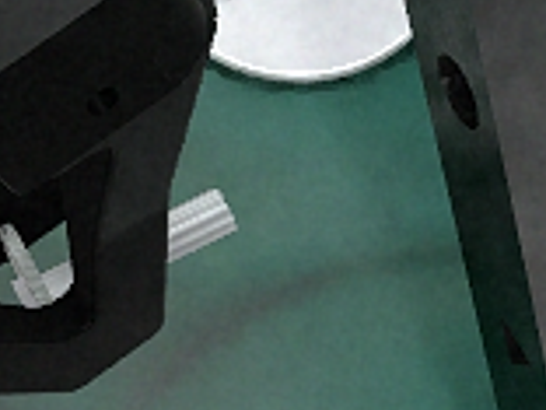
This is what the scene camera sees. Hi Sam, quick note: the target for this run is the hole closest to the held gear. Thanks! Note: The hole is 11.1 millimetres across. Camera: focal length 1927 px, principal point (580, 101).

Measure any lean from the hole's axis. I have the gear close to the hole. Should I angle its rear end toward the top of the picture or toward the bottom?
Top
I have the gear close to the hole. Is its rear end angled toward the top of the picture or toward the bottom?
Bottom
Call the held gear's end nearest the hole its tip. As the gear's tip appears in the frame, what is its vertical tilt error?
Tip tilted up
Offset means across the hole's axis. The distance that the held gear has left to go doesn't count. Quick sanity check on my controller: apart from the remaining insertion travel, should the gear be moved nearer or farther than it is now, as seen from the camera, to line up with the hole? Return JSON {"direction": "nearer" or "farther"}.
{"direction": "farther"}
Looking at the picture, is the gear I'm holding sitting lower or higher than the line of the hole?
lower
